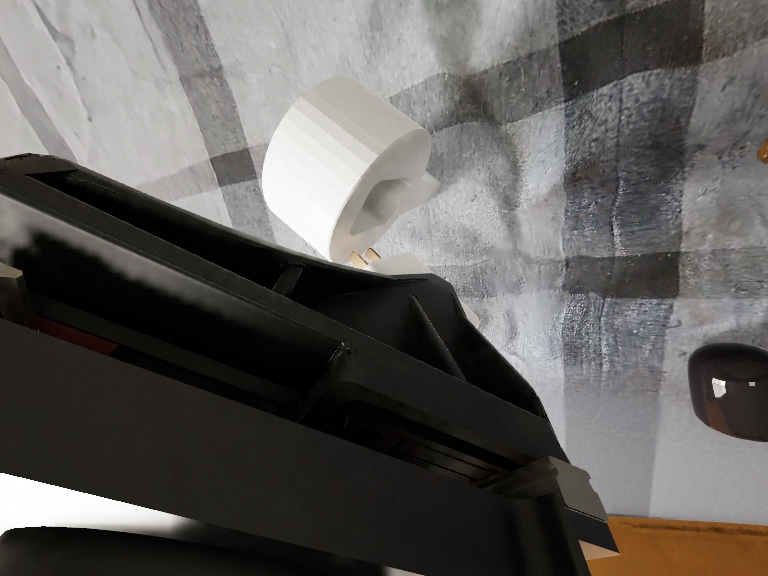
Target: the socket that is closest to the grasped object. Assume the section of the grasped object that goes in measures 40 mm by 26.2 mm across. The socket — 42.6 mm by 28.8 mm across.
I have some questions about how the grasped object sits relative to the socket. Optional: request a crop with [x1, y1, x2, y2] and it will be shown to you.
[230, 110, 480, 360]
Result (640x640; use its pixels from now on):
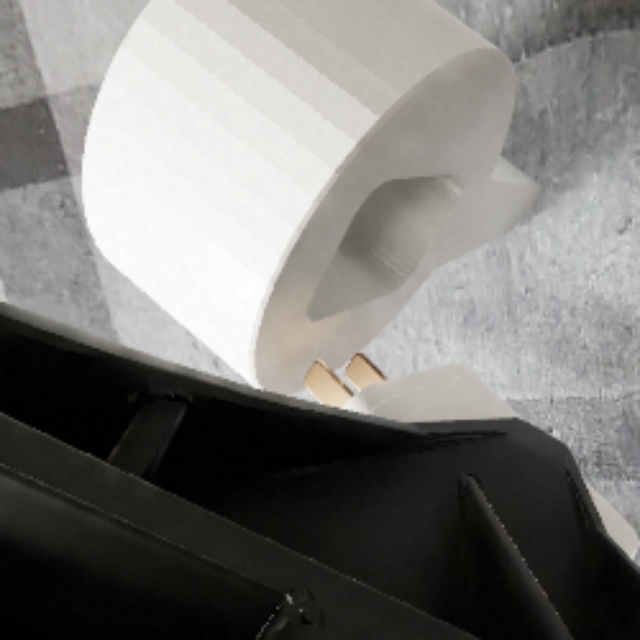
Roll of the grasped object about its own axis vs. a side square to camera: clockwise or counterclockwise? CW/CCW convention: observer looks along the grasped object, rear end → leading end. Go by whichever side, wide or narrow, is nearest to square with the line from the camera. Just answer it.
Counterclockwise
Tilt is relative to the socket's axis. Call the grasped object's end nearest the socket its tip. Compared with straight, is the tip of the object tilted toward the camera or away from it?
The tip is tilted 7.1° away from the camera.
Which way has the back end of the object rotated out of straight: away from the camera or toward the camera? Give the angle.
Toward the camera, 7.1°
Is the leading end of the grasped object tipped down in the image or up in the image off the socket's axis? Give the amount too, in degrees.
5.4 deg up
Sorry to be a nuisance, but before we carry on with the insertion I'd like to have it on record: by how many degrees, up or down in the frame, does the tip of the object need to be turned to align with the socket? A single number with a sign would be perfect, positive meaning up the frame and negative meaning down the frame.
-5.4°
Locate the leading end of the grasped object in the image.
(331,365)
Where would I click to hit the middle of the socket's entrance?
(390,245)
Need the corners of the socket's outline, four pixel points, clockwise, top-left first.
(371,181), (473,172), (403,288), (295,329)
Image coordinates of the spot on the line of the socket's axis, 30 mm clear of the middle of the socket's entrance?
(516,345)
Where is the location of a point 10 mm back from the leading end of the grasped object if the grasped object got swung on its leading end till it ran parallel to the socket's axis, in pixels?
(370,398)
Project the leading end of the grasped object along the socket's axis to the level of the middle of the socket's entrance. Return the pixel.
(312,349)
